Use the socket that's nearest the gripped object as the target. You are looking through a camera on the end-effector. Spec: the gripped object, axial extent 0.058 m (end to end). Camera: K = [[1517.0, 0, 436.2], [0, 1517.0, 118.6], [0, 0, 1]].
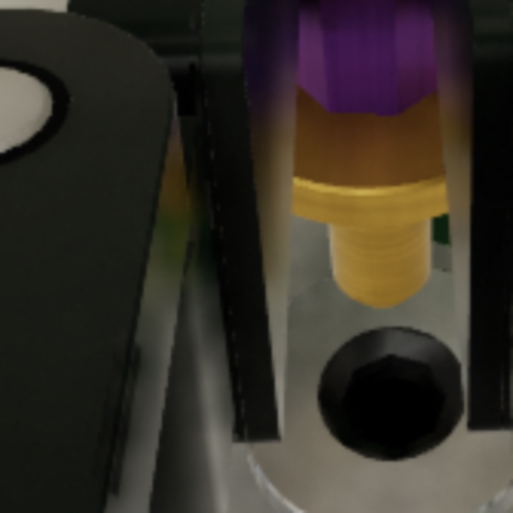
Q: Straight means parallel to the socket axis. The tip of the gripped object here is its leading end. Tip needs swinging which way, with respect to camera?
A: Away from the camera.
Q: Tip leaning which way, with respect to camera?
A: Toward the camera.
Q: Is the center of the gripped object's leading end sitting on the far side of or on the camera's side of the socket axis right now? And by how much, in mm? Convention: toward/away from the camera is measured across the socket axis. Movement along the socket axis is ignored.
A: Far side, 5.4 mm
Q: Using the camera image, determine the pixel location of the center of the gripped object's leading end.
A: (382, 284)
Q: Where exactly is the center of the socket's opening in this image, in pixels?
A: (392, 391)
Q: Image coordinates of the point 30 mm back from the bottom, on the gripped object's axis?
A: (370, 32)
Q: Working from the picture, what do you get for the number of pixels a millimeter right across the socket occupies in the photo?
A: 11.9
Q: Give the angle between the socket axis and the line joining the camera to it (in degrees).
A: 28°
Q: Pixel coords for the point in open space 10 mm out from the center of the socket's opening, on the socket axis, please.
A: (386, 331)
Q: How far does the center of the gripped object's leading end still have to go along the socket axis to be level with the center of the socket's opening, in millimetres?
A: 8.2 mm
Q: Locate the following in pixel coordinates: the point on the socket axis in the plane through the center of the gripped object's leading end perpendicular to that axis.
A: (387, 342)
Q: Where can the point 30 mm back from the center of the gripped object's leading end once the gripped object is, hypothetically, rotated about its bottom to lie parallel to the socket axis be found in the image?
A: (358, 45)
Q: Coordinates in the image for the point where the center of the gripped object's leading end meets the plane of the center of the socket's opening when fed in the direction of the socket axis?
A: (388, 335)
